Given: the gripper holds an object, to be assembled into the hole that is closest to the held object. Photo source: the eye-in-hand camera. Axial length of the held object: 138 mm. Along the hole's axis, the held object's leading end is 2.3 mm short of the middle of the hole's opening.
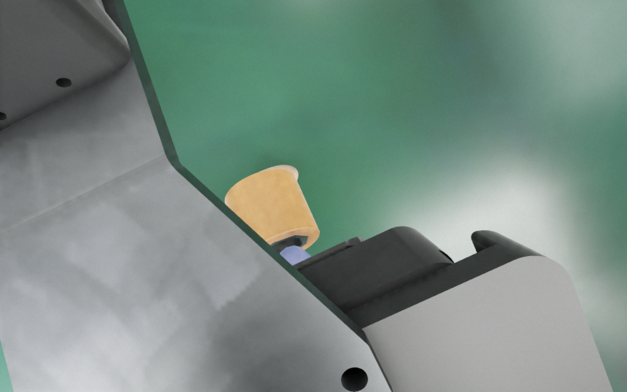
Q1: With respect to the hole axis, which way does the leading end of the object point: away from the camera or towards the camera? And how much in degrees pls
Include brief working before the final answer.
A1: If it were straight, the object would be seen about 73° from end-on
It's seen about 59° from end-on
Its tail end leans 73 - 59 = 14° towards the camera, so its leading end points away from the camera
So: 14° away

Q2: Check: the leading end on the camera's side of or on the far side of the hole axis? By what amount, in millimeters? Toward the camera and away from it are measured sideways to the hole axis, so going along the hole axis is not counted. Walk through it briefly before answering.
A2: Leading end at (290, 252), hole at (283, 248)
Gap along the axis ≈ 2.3 mm
Pushed straight in, it lands at (288, 247)
Its miss has a component of 1.2 px away from the camera
Scale that way ≈ 0.7 px/mm
Offset = 1.2 / 0.7 = 1.7 mm
So: 1.7 mm to the far side

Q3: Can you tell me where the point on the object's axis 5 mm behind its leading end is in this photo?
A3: (293, 261)

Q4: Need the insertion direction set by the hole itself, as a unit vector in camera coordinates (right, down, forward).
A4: [-0.38, -0.83, 0.41]
